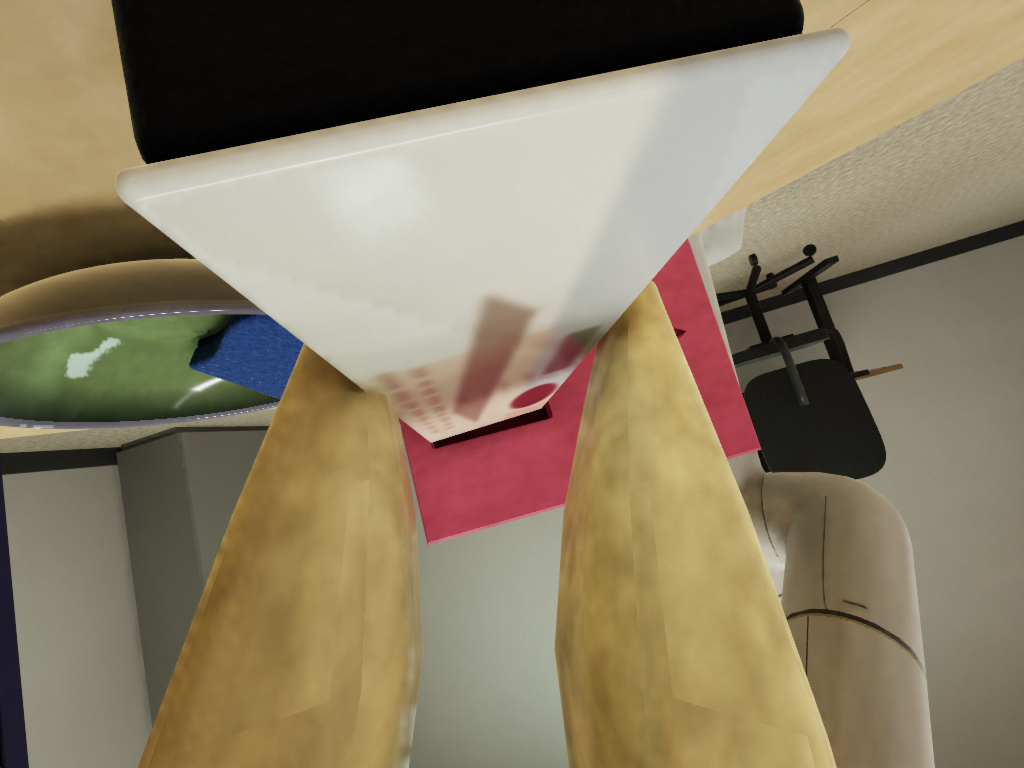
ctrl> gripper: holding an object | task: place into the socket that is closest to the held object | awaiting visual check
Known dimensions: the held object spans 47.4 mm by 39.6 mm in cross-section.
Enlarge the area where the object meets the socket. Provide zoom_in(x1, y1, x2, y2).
zoom_in(300, 0, 930, 630)
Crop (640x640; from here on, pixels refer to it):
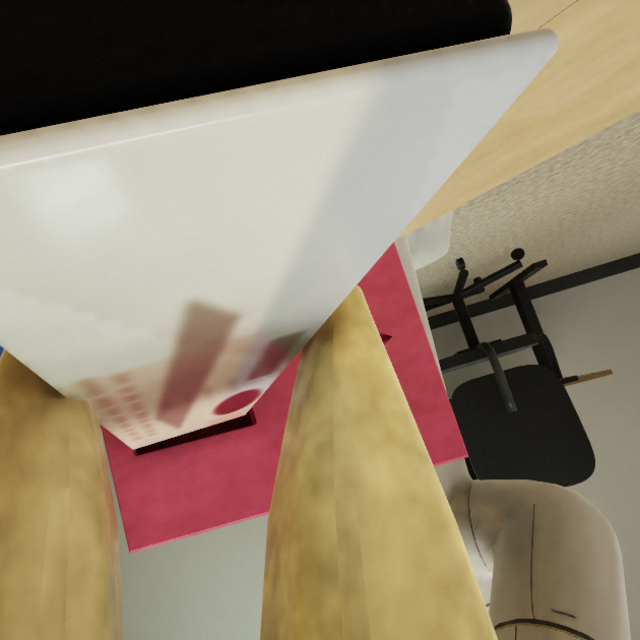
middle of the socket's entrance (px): (183,388)
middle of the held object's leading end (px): (176,386)
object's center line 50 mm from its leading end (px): (173,347)
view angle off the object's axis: 13°
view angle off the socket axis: 10°
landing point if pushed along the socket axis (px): (176,388)
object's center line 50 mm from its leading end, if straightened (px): (171,357)
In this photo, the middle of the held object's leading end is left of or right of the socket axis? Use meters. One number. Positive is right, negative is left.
-0.003
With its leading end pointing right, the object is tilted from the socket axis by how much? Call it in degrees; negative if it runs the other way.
-1
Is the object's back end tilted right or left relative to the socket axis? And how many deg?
right, 1°
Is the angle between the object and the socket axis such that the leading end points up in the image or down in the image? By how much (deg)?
down, 3°
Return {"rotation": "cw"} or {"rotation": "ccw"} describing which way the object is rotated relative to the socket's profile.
{"rotation": "ccw"}
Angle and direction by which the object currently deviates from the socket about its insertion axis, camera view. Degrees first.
3° counterclockwise
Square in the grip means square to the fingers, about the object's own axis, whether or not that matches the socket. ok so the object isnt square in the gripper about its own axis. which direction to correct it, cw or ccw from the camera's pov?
cw
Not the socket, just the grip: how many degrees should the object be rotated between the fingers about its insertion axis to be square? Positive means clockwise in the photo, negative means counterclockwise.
18°
